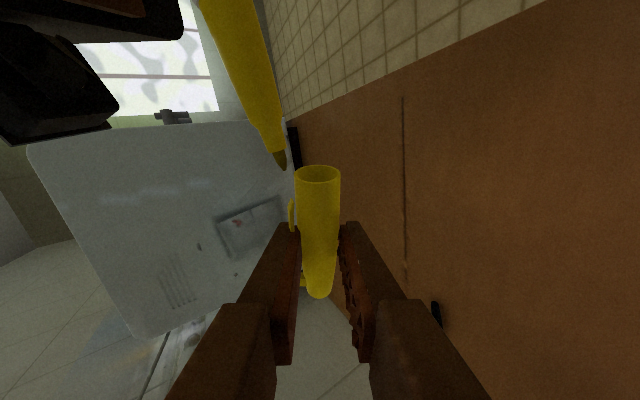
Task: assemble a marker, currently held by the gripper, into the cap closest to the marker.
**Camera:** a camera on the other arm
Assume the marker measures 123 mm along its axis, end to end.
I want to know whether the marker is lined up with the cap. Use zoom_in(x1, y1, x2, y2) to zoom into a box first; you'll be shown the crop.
zoom_in(200, 20, 400, 220)
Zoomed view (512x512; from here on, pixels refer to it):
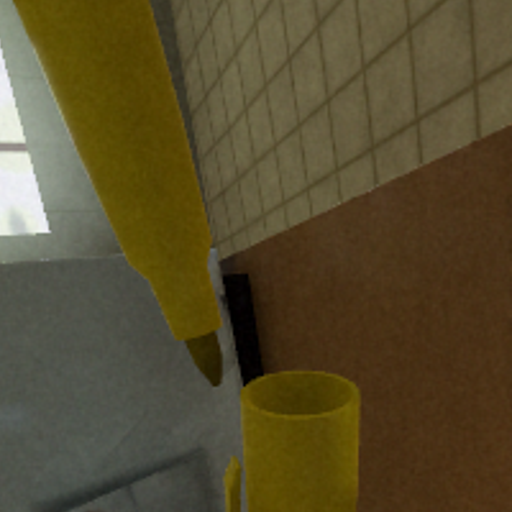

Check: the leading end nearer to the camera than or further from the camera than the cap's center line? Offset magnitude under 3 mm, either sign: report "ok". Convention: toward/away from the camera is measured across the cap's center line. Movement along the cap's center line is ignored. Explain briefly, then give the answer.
Leading end at (217, 384), cap at (299, 392)
Gap along the axis ≈ 0.7 mm
Pushed straight in, it lands at (217, 390)
Its miss has a component of 5.9 px further from the camera
Scale that way ≈ 3.61 px/mm
Offset = 5.9 / 3.61 = 1.6 mm
=> ok

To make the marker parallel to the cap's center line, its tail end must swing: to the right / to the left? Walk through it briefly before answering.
Leading end at (217, 384)
30 mm back along its center line: (100, 48)
If it were straight, that would be at (177, 30)
The difference has a component of 85.1 px to the left
At about 12.67 px/mm, that's 85.1 / 12.67 = 6.7 mm
Its tail end leans asin(6.7 / 30) = 13° that way, so its leading end points to the right
=> Right

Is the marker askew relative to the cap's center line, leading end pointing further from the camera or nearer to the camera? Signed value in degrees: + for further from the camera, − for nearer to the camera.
-5

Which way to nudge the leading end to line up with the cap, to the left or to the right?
Right
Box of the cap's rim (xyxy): [247, 373, 352, 415]
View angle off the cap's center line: 66°
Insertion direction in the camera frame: [0.01, 0.85, 0.52]
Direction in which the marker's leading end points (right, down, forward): [0.24, 0.86, 0.46]
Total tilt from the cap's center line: 14°
